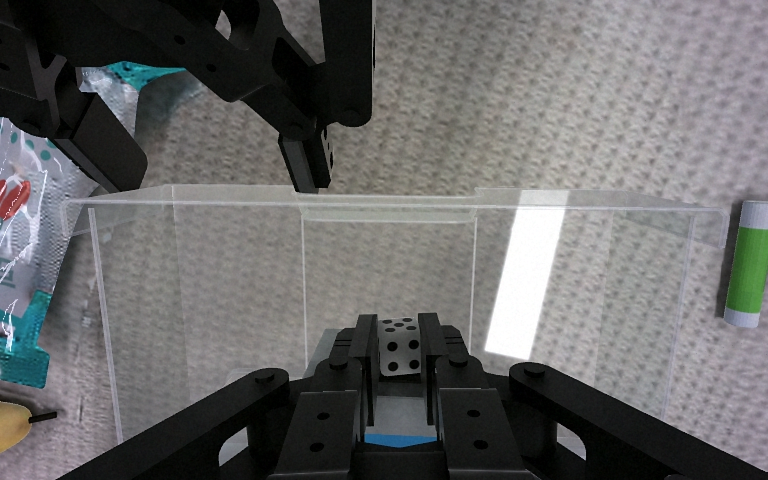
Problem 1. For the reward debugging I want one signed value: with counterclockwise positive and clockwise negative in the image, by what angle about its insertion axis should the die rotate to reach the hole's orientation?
-10.2°
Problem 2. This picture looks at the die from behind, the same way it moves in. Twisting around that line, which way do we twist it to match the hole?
Clockwise.
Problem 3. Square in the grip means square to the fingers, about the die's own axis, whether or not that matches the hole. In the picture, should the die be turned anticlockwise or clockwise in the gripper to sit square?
clockwise
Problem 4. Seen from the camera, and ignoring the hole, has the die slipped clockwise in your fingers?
No
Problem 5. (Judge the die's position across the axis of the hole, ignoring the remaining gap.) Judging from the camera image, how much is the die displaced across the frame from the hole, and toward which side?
1.6 mm toward the left
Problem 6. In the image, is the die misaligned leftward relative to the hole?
Yes
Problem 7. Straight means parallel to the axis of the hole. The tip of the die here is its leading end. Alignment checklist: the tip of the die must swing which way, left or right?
left
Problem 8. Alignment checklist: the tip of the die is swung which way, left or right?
right
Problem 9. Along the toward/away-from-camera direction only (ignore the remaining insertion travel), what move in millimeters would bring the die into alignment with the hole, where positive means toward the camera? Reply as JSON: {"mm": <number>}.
{"mm": -7.7}
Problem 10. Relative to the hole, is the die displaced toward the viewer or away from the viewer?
Toward the viewer
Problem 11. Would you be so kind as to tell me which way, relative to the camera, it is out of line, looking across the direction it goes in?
Toward the camera
